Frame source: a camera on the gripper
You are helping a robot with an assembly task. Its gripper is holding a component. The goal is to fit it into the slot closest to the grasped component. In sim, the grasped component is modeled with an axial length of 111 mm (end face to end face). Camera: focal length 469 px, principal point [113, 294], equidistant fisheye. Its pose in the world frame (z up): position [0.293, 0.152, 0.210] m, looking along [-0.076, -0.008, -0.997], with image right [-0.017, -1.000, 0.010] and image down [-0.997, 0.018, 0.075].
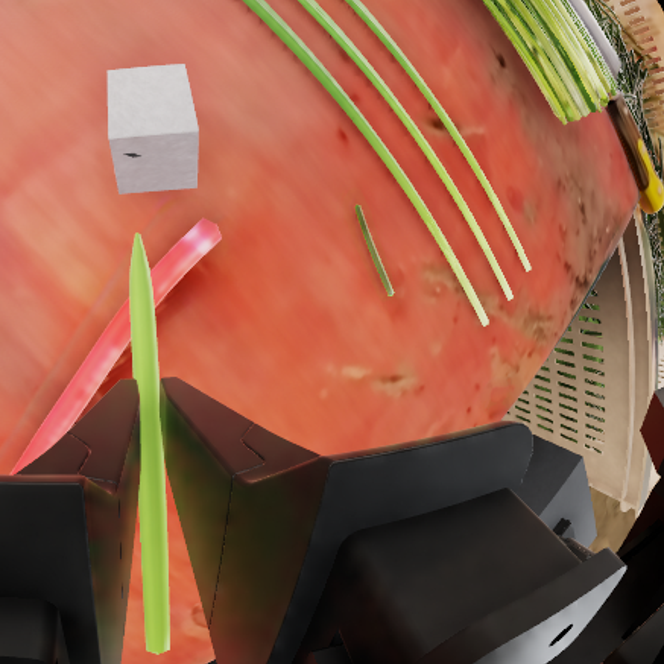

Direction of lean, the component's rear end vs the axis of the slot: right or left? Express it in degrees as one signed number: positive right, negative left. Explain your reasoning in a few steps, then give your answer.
Leading end at [137, 232]
50 mm back along its center line: [147, 403]
If it were straight, that would be at [145, 403]
The difference has a component of 1.8 px right
At about 4.1 px/mm, that's 1.8 / 4.1 = 0.4 mm
Its rear end leans asin(0.4 / 50) = 0° that way
So: 0
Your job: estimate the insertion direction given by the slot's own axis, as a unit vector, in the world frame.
[0.85, 0.00, -0.52]
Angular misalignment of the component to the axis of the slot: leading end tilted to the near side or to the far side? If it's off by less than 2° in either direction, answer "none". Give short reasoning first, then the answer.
If it were straight, the component would be seen about 56° from end-on
It's seen about 55° from end-on
Its rear end leans 56 - 55 = 1° to the near side, so its leading end points to the far side
So: none
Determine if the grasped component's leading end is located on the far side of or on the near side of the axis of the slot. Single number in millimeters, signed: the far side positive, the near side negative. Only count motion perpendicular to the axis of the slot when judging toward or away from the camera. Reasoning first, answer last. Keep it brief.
Leading end at [137, 232], slot at [133, 155]
Gap along the axis ≈ 33.3 mm
Pushed straight in, it lands at [132, 150]
Its miss has a component of 4.4 px to the near side
Scale that way ≈ 2.07 px/mm
Offset = 4.4 / 2.07 = 2.1 mm
So: -2.1
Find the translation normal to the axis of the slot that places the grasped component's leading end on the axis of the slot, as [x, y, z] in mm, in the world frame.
[-1.1, -0.3, -1.8]
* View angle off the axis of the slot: 46°
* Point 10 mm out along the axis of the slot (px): [134, 177]
